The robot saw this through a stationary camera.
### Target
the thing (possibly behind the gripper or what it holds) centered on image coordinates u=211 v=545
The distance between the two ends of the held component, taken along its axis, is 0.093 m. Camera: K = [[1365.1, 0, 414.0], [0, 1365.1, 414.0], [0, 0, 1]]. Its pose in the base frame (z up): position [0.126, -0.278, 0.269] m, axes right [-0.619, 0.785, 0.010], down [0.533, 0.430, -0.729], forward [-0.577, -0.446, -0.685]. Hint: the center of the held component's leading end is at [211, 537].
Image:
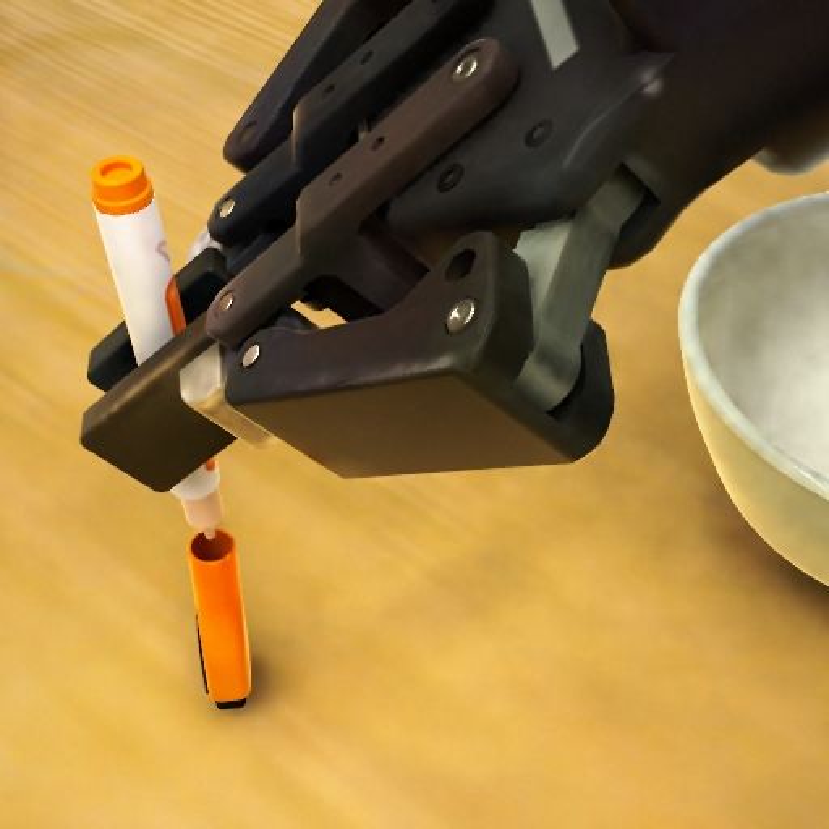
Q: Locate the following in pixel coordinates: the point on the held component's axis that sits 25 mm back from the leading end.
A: [191, 455]
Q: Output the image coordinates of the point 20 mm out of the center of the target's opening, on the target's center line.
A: [202, 480]
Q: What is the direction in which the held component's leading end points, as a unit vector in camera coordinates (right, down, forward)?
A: [0.06, 0.72, 0.69]
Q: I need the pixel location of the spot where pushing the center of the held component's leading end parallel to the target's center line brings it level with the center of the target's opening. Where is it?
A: [212, 544]
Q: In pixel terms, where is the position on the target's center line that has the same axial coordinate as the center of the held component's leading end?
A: [210, 538]
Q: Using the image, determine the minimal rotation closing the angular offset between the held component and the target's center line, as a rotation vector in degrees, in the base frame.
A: [-3, -3, 0]
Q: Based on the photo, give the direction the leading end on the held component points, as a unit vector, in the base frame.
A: [-0.05, 0.05, -1.00]
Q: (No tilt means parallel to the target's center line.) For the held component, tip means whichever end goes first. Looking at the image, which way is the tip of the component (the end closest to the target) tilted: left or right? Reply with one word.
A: right
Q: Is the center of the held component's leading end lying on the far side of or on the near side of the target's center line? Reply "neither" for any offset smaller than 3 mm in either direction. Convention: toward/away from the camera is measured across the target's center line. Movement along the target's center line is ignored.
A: neither
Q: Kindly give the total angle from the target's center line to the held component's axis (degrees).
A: 4
